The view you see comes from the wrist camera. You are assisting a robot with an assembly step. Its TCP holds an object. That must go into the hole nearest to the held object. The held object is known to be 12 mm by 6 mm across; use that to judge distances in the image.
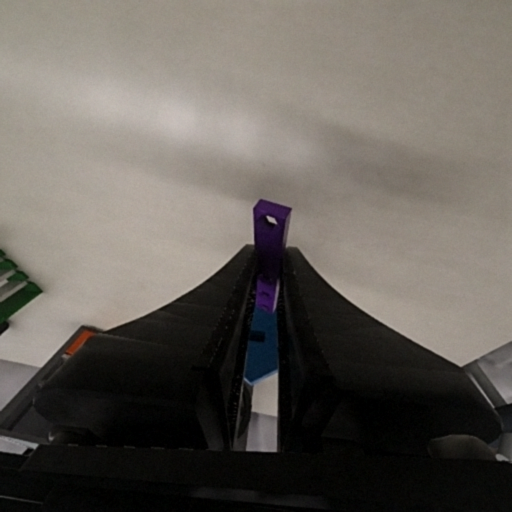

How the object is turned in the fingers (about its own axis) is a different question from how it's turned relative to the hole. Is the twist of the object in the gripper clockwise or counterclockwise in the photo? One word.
clockwise

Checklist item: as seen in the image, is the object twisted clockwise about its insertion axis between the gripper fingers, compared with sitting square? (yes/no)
Yes

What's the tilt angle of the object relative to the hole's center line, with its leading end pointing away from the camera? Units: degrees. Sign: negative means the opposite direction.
1.7

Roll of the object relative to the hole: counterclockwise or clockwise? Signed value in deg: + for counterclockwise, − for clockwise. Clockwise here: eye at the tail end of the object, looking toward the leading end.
-20.2

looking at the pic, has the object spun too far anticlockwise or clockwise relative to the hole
clockwise

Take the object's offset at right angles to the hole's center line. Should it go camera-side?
Yes.

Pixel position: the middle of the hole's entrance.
x=255, y=335

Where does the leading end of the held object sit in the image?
x=266, y=307

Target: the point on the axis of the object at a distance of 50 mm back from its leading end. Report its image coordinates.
x=268, y=266

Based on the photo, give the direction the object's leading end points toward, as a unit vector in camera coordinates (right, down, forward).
[0.02, 0.60, 0.80]

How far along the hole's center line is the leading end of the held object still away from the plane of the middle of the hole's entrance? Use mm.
Unclear at this size: roughly 24 to 42 mm. A closer look would settle it.

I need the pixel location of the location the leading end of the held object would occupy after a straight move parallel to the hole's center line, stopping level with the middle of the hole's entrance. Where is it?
x=265, y=324

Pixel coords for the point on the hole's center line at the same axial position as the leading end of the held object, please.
x=253, y=320
